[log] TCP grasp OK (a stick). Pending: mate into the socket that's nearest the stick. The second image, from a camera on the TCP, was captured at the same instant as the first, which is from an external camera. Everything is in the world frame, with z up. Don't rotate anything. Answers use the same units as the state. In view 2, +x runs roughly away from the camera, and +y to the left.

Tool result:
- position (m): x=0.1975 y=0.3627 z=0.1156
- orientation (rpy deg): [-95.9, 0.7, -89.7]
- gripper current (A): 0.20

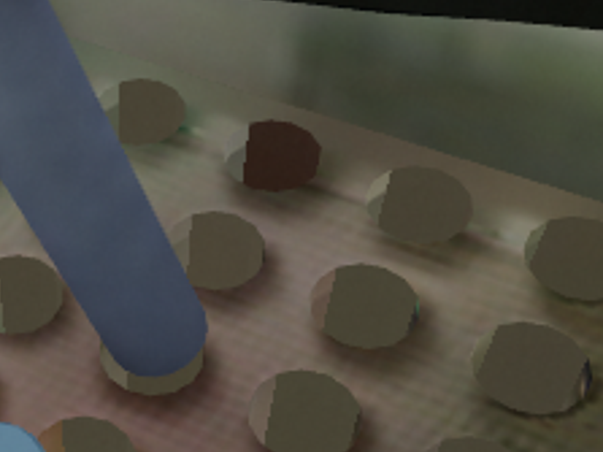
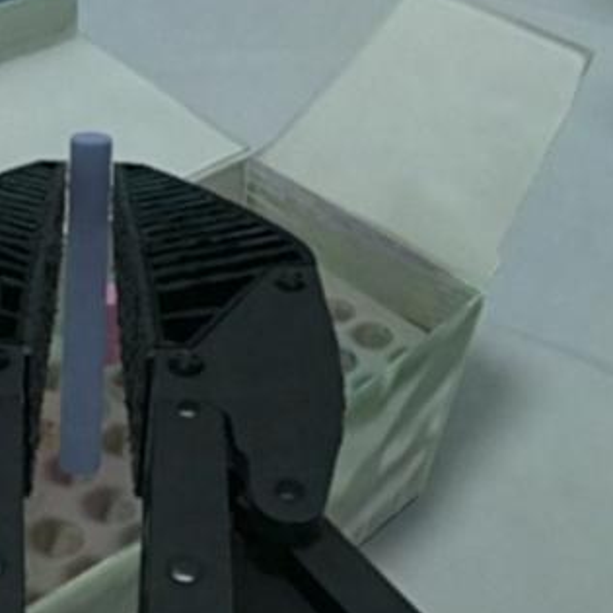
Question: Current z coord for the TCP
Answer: 0.1156

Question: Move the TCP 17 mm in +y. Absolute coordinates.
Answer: x=0.1975 y=0.3797 z=0.1156
